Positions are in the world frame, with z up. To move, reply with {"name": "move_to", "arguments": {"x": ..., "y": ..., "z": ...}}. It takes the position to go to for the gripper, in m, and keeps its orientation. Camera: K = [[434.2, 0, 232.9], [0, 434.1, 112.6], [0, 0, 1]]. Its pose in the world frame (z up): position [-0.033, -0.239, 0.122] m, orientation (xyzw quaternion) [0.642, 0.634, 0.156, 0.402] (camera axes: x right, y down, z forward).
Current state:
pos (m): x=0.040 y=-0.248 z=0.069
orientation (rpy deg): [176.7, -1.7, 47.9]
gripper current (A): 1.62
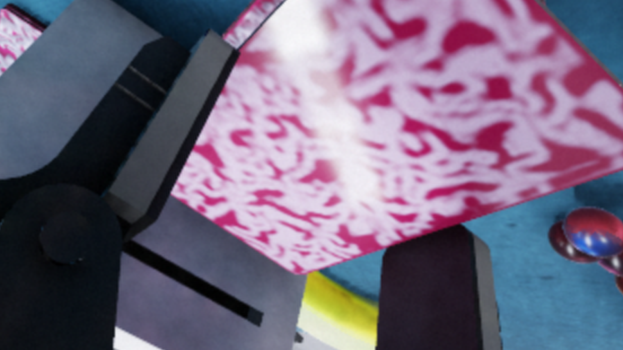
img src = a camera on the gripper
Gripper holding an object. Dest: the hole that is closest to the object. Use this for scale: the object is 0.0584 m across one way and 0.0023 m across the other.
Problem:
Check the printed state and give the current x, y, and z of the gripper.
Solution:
x=0.040 y=-0.248 z=0.069
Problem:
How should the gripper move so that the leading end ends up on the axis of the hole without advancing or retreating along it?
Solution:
{"name": "move_to", "arguments": {"x": 0.039, "y": -0.249, "z": 0.080}}
